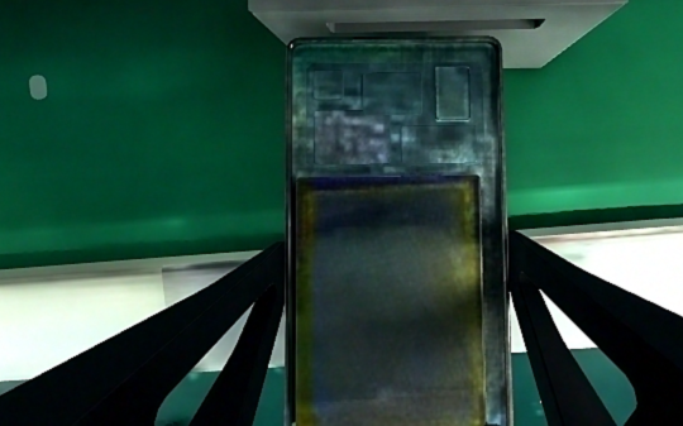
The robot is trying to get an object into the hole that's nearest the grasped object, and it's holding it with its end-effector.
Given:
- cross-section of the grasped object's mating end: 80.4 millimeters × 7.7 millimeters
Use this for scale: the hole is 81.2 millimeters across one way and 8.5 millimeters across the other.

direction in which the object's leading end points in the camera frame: [-0.01, -1.00, 0.05]
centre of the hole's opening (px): x=433, y=26
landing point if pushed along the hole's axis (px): x=394, y=25
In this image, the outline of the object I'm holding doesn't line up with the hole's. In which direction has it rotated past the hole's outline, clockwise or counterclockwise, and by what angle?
Clockwise, 3°.
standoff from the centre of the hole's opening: 5 mm
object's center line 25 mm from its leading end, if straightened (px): x=395, y=106
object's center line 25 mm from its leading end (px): x=395, y=104
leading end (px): x=394, y=40
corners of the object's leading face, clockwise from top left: x=290, y=35, x=497, y=34, x=491, y=44, x=297, y=45
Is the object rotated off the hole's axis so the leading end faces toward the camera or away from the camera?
away
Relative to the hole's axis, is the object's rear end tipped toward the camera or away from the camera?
toward
